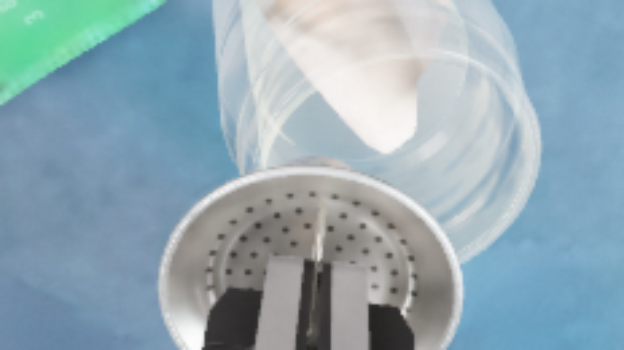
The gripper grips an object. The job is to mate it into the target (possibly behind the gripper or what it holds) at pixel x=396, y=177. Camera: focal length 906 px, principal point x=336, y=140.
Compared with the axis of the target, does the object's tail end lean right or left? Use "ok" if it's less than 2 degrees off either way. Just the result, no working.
Left
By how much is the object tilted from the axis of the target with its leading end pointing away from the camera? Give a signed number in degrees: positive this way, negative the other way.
8
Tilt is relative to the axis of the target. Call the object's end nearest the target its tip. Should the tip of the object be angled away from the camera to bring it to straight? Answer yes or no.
no
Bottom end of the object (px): x=316, y=205
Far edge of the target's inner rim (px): x=418, y=272
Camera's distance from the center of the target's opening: 16.7 cm
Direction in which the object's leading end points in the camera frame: [0.02, -0.47, 0.88]
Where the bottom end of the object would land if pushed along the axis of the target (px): x=313, y=188
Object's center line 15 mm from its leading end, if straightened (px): x=327, y=260
